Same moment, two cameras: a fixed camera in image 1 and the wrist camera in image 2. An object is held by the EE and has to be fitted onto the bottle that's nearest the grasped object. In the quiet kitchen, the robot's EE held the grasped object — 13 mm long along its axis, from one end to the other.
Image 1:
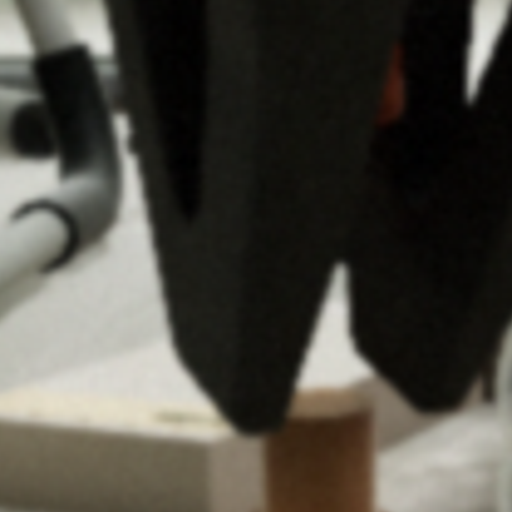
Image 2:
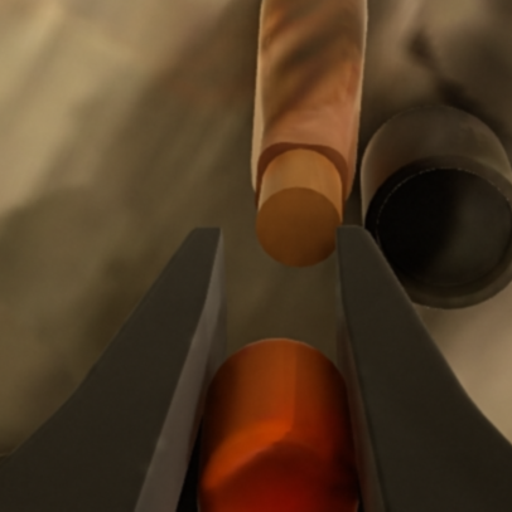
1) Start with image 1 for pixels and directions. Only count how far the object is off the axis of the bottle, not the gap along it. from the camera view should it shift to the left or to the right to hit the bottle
to the left
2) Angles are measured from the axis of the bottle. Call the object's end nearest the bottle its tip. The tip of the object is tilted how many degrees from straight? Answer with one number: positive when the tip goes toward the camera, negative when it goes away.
+8°
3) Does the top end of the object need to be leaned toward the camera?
Yes
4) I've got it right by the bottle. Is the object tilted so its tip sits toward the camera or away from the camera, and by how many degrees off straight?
Tip toward the camera, 8°
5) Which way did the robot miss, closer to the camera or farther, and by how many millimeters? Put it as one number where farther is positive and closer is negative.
-4 mm
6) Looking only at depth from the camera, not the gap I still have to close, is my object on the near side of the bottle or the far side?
It's on the near side.
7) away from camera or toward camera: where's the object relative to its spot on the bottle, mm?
toward camera, 4 mm
